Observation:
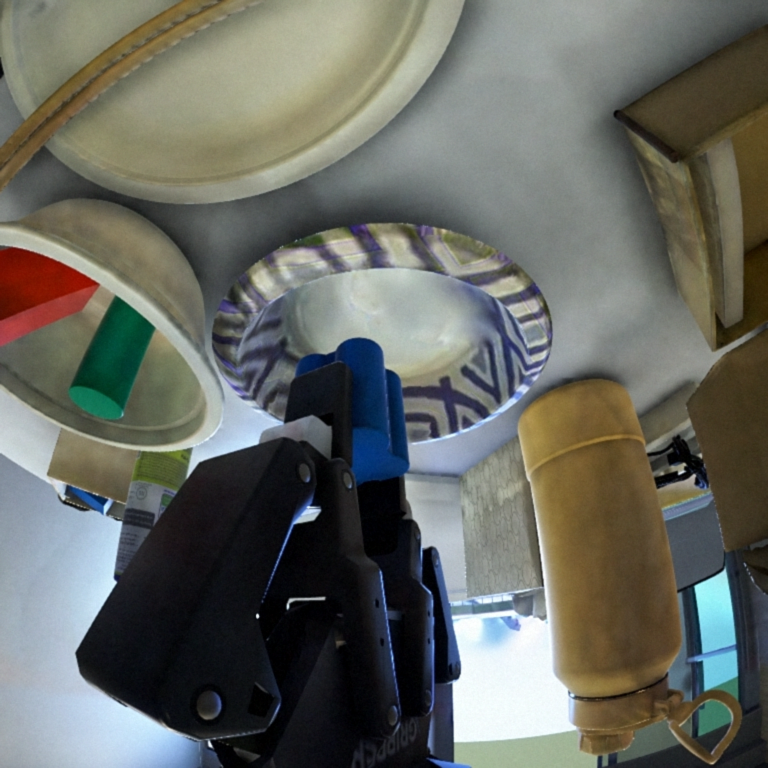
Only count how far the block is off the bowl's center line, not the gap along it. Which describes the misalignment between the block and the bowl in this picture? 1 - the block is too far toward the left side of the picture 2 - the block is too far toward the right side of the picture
1
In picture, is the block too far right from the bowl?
No
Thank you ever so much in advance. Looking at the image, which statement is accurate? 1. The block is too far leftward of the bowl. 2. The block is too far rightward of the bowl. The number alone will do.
1
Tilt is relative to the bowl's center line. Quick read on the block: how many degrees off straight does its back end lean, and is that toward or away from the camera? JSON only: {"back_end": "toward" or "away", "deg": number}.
{"back_end": "toward", "deg": 8}
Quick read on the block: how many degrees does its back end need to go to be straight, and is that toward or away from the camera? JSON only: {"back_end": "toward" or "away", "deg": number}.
{"back_end": "away", "deg": 8}
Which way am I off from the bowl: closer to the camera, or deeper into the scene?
Closer to the camera.
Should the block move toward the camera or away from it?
away
